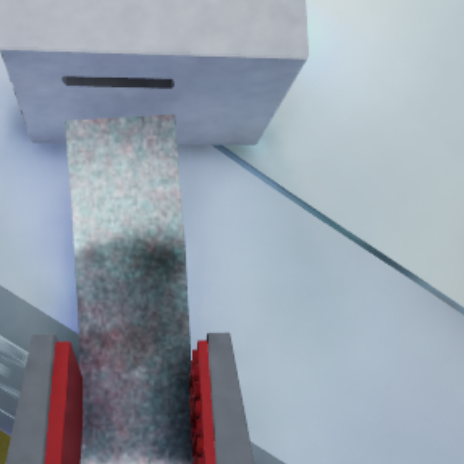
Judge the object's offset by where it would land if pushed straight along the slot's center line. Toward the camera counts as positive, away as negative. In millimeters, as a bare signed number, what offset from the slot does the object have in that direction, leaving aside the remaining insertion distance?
9.2
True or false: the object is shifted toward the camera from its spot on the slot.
True
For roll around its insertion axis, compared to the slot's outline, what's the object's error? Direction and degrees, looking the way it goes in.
Counterclockwise 6°
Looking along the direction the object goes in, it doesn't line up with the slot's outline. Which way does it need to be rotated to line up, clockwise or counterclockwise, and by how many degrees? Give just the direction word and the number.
clockwise 6
